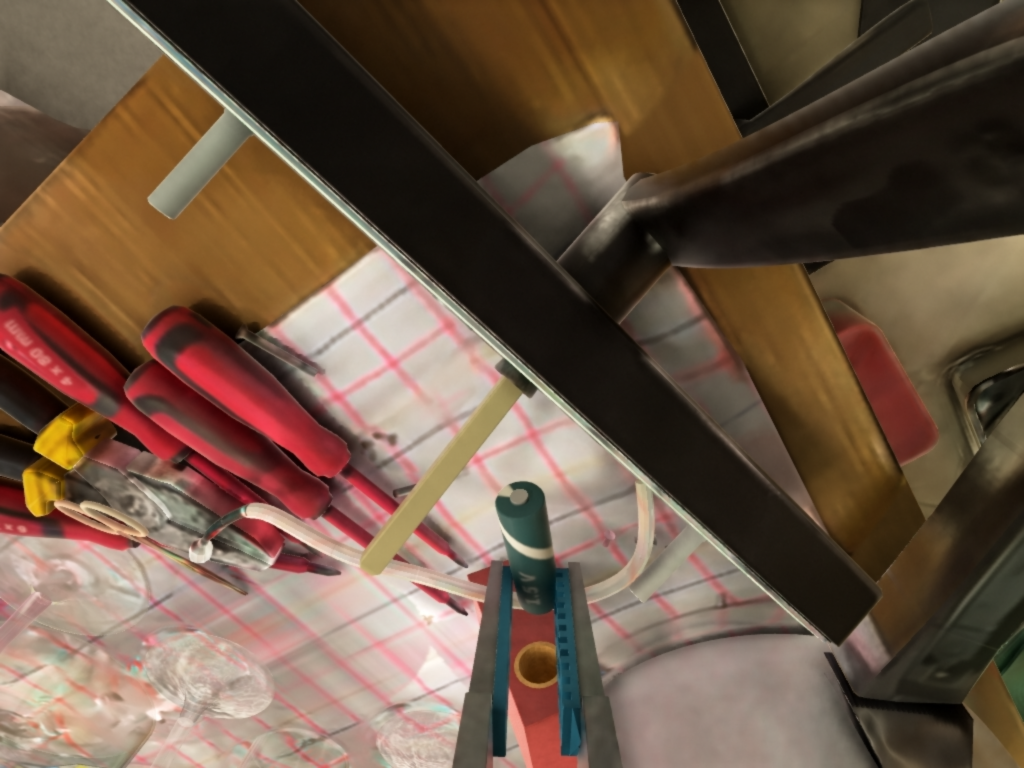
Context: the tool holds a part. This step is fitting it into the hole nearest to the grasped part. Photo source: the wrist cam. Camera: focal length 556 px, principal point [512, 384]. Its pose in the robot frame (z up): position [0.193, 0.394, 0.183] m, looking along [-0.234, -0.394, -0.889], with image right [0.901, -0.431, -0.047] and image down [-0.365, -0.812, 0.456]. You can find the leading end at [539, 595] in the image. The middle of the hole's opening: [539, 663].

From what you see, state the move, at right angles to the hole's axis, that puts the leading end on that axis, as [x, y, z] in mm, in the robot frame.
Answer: [-4.0, 1.3, -2.3]

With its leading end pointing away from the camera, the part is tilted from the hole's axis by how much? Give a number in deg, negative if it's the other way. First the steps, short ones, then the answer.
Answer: If it were straight, the part would be seen about 43° from end-on
It's seen about 32° from end-on
Its rear end leans 43 - 32 = 11° closer to the camera, so its leading end points farther from the camera
Answer: 11

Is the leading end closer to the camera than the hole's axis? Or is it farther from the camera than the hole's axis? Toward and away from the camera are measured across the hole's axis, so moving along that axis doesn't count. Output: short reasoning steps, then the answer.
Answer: Leading end at [539, 595], hole at [539, 663]
Gap along the axis ≈ 35.6 mm
Pushed straight in, it lands at [551, 669]
Its miss has a component of 7.6 px closer to the camera
Scale that way ≈ 2.6 px/mm
Offset = 7.6 / 2.6 = 2.9 mm
Answer: closer

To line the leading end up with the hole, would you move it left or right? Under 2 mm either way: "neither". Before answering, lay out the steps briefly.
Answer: Leading end at [539, 595], hole at [539, 663]
Gap along the axis ≈ 35.6 mm
Pushed straight in, it lands at [551, 669]
Its miss has a component of 11.0 px right
Scale that way ≈ 2.88 px/mm
Offset = 11.0 / 2.88 = 3.8 mm
Answer: left

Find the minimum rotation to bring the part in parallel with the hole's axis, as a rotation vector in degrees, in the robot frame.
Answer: [-10, 3, 0]

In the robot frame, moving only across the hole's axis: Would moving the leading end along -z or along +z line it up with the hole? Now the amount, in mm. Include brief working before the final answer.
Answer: Move right ≈ -3.8 mm, along [0.94, -0.29, -0.15]
Move farther from the camera ≈ 2.9 mm, along [-0.14, 0.04, -0.99]
z: -3.8 × -0.15 + 2.9 × -0.99 = -2.3 mm
Answer: 2.3 mm -z

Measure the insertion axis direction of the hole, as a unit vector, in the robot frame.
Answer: [-0.30, -0.95, 0.00]
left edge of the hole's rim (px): [518, 667]
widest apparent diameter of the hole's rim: 43 px
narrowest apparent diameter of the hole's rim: 38 px
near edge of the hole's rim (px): [542, 683]
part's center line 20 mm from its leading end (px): [531, 557]
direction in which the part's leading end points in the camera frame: [0.14, 0.79, 0.60]
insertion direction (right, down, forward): [0.14, 0.88, 0.45]
